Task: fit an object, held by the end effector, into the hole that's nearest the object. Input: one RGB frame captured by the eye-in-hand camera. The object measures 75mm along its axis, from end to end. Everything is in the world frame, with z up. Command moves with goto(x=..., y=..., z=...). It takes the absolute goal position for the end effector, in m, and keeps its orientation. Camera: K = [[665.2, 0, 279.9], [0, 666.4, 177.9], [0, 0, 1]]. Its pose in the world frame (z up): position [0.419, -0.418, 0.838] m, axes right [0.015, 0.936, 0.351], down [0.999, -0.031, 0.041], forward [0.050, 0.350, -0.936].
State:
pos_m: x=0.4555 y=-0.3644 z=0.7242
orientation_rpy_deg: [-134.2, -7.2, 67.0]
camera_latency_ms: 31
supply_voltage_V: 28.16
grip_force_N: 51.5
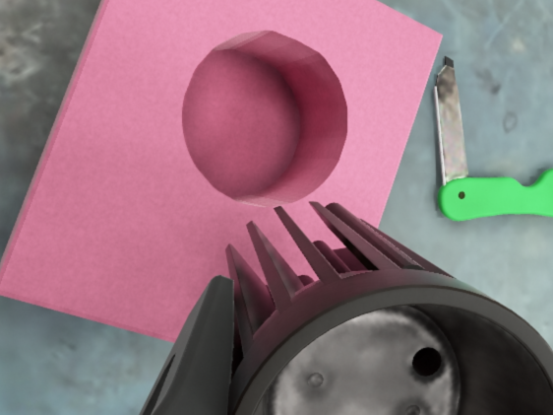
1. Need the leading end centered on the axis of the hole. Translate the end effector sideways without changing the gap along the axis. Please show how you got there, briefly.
Now at x=0.4555 y=-0.3644 z=0.7242
Move by x=-0.0414 y=-0.0007 z=0.0000
x: 0.4555 - 0.0414 = 0.4141
y: -0.3644 - 0.0007 = -0.3651
z: 0.7242 + 0.0000 = 0.7242
Answer: goto(x=0.4141, y=-0.3651, z=0.7242)
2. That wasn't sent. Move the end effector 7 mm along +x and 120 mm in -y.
goto(x=0.4625, y=-0.4844, z=0.7242)
